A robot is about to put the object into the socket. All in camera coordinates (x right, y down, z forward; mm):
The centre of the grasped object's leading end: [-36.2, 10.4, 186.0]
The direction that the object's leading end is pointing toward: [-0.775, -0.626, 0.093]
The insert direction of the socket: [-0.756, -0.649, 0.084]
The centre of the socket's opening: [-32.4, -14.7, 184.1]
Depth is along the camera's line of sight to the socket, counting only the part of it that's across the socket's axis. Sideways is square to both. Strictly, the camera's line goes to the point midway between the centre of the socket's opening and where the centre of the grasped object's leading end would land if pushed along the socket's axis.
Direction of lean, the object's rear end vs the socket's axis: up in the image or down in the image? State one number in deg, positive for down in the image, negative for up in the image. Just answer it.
-1.6
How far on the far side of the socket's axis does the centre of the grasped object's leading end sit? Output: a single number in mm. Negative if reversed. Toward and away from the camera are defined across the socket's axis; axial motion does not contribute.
+5.4
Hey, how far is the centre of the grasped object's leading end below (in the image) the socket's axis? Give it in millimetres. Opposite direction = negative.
+21.1
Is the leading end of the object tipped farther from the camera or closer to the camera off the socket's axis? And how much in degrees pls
Farther, 0.7 degrees
